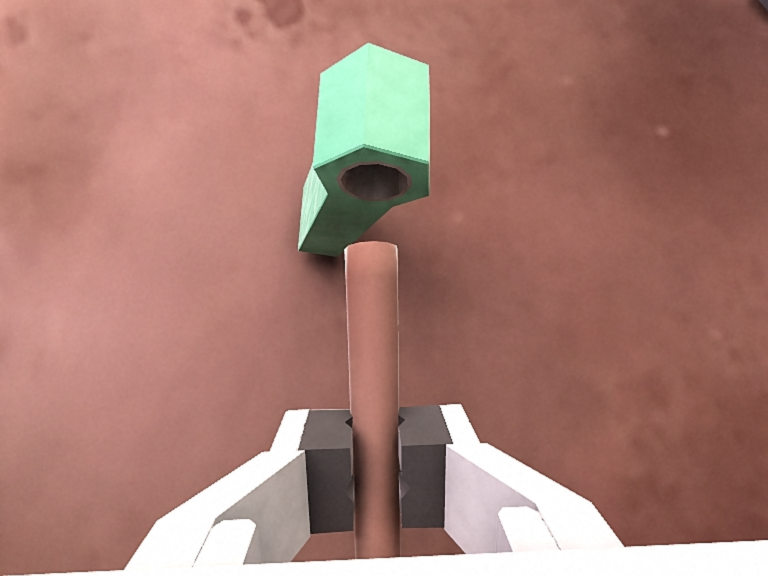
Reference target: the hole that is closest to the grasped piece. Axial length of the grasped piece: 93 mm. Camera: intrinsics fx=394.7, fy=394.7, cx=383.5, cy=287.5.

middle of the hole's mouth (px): [374, 183]
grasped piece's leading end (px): [371, 249]
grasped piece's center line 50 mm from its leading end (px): [378, 489]
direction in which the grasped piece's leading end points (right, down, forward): [-0.03, -0.98, 0.17]
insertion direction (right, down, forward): [0.03, -0.97, 0.24]
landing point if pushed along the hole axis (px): [374, 167]
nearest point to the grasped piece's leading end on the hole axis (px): [371, 259]
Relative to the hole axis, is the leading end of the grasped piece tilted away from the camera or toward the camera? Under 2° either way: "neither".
toward
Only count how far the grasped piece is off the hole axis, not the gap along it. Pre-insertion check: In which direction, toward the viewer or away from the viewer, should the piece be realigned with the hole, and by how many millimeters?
Away from the viewer, 7 mm
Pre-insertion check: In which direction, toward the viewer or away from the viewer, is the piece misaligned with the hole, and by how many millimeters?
Toward the viewer, 7 mm
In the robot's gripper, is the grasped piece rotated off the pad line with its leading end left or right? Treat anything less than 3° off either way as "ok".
ok
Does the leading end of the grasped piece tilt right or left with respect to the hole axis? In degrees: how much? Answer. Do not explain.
left, 4°
